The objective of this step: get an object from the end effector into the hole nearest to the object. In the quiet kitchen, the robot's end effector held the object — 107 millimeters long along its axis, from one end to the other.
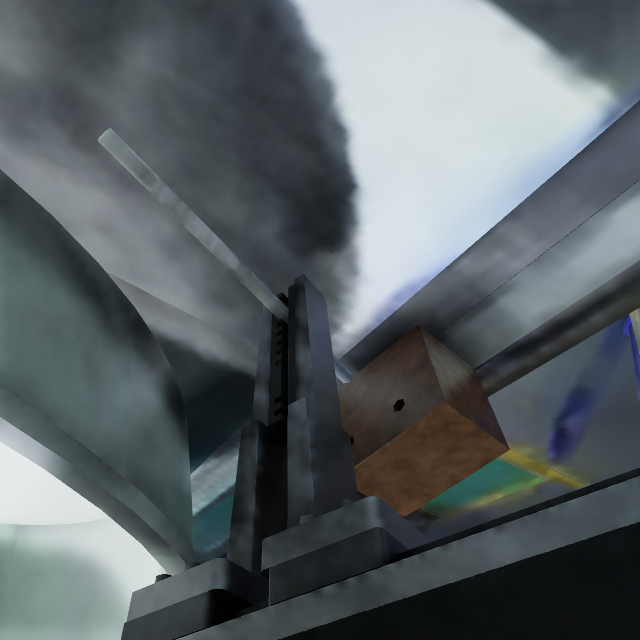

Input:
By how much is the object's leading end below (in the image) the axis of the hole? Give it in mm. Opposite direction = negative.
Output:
2.2

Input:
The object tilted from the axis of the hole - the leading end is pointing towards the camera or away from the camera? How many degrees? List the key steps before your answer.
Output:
If it were straight, the object would be seen about 57° from end-on
It's seen about 50° from end-on
Its back end leans 57 - 50 = 7° towards the camera, so its leading end points away from the camera
Answer: Away, 7°

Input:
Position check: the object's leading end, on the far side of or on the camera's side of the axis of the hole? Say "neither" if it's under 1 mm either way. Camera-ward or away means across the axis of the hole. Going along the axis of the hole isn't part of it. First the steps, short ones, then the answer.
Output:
Leading end at (347, 378), hole at (398, 405)
Gap along the axis ≈ 22.0 mm
Pushed straight in, it lands at (390, 407)
Its miss has a component of 5.8 px away from the camera
Scale that way ≈ 1.77 px/mm
Offset = 5.8 / 1.77 = 3.3 mm
Answer: Far side

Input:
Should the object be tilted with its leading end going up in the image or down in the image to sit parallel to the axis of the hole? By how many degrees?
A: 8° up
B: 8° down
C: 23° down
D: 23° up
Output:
A
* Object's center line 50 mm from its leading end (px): (255, 285)
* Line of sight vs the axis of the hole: 51°
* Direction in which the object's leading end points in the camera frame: [0.57, 0.60, 0.56]
